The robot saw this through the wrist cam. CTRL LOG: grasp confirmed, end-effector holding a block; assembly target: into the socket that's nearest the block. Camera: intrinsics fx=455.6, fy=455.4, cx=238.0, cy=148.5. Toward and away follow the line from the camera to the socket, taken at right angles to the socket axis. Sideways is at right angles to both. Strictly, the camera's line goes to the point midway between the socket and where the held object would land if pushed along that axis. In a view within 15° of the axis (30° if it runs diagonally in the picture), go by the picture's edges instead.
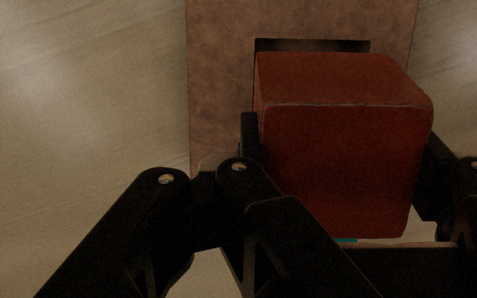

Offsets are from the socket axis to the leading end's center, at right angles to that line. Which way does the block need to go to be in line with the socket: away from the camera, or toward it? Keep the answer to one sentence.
It needs to go away from the camera.
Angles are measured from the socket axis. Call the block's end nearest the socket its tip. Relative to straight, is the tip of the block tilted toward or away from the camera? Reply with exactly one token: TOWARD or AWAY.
TOWARD
